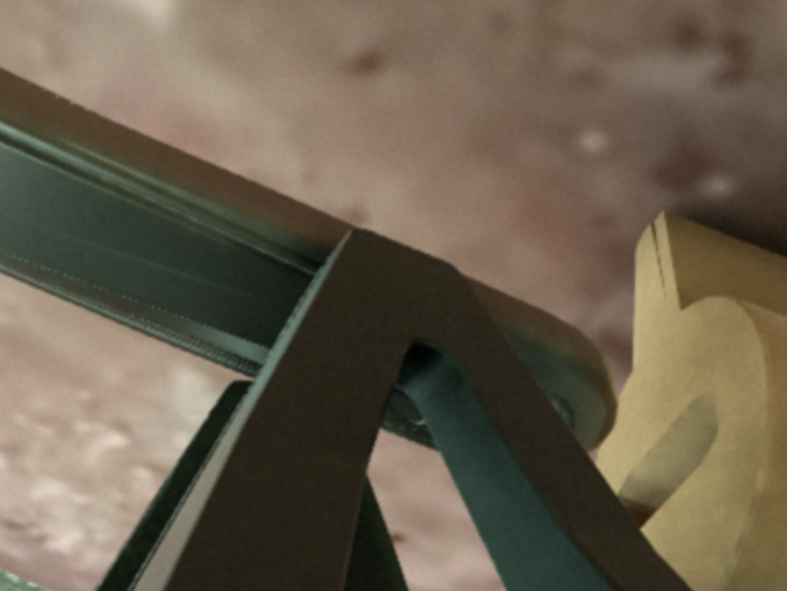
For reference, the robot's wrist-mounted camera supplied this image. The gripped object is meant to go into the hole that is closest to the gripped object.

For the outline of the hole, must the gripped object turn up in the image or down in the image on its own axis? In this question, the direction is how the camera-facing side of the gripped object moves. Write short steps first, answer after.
Across its leading end, its midline runs from [575, 449] to [623, 409]
Matched to the hole, that would run from [575, 448] to [623, 410]
So it's rolled about 2° up in the image
=> down
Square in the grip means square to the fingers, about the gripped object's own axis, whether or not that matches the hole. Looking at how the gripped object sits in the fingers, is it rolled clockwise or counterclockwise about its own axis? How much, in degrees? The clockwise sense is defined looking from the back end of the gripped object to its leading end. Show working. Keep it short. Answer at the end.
Across its leading end, its midline runs from [575, 449] to [623, 409]
Square in the fingers, that would run from [575, 449] to [623, 409]
So it's rolled about 0°
=> 0°
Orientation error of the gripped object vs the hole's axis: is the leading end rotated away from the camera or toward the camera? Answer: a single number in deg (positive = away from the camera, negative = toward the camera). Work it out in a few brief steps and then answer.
If it were straight, the gripped object would be seen about 70° from end-on
It's seen about 55° from end-on
Its back end leans 70 - 55 = 15° toward the camera, so its leading end points away from the camera
=> +15
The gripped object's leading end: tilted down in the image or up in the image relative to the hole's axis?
down
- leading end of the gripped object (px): [598, 429]
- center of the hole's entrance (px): [662, 468]
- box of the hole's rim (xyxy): [615, 391, 718, 541]
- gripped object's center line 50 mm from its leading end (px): [237, 273]
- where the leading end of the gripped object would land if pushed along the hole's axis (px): [675, 457]
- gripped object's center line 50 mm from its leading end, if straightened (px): [216, 291]
